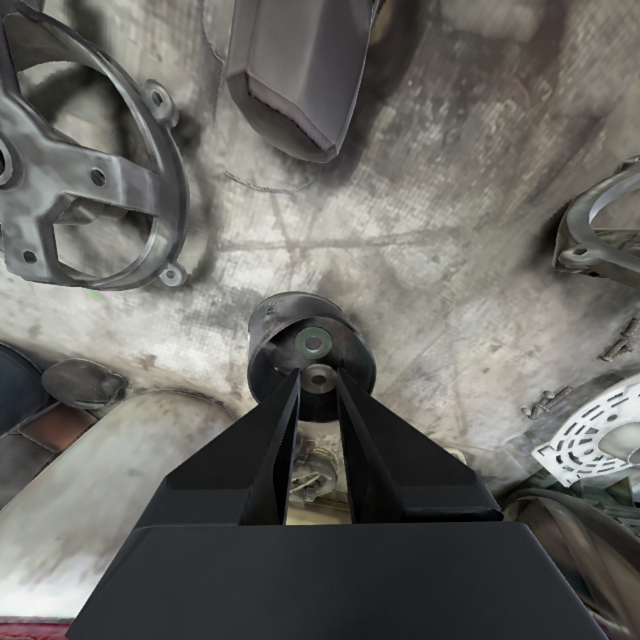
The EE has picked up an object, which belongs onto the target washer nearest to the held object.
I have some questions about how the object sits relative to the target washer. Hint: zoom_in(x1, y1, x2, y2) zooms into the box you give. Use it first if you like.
zoom_in(260, 310, 380, 430)
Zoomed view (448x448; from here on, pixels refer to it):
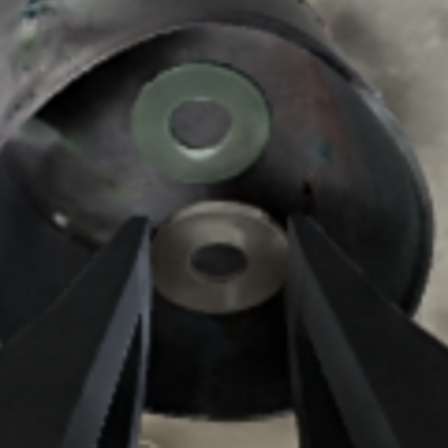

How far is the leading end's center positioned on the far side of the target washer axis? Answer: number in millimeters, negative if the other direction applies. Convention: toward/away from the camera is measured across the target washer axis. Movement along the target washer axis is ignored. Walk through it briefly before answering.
Leading end at [218, 254], target washer at [201, 126]
Gap along the axis ≈ 23.5 mm
Pushed straight on, it lands at [215, 168]
Its miss has a component of 42.5 px away from the camera
Scale that way ≈ 4.43 px/mm
Offset = 42.5 / 4.43 = 9.6 mm
Final answer: +9.6
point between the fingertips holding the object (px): [218, 246]
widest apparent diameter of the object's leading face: 145 px
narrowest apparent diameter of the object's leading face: 102 px
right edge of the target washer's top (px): [272, 124]
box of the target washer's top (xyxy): [130, 63, 272, 184]
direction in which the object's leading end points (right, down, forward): [-0.02, -0.51, 0.86]
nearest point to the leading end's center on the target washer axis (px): [202, 207]
